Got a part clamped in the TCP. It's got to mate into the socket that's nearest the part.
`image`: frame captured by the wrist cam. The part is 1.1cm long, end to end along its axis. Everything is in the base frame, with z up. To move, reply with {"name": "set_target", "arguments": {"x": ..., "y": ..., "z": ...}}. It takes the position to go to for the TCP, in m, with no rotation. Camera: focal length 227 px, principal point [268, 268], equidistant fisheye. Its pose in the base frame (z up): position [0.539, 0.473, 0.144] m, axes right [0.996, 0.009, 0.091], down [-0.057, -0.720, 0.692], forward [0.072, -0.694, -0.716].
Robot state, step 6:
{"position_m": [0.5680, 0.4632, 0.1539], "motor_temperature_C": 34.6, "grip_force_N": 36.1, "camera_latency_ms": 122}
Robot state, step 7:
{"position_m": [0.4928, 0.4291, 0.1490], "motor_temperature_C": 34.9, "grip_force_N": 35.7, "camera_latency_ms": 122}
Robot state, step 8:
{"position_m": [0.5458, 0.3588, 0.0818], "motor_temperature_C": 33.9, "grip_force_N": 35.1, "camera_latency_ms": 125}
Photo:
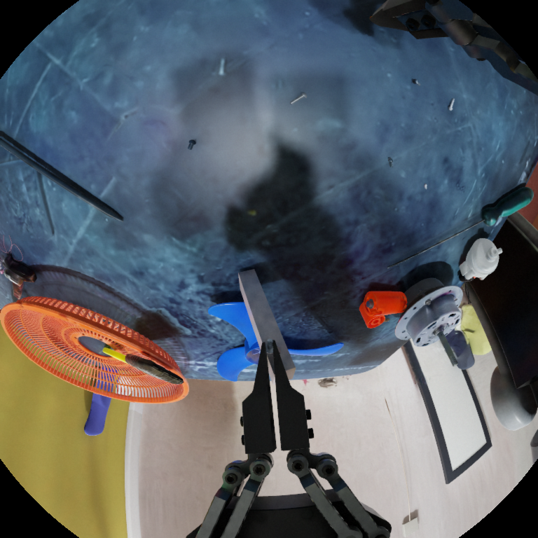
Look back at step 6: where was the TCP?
[0.5680, 0.4632, 0.1539]
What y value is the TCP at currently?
0.3588 m
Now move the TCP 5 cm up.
{"name": "set_target", "arguments": {"x": 0.5458, "y": 0.3588, "z": 0.1318}}
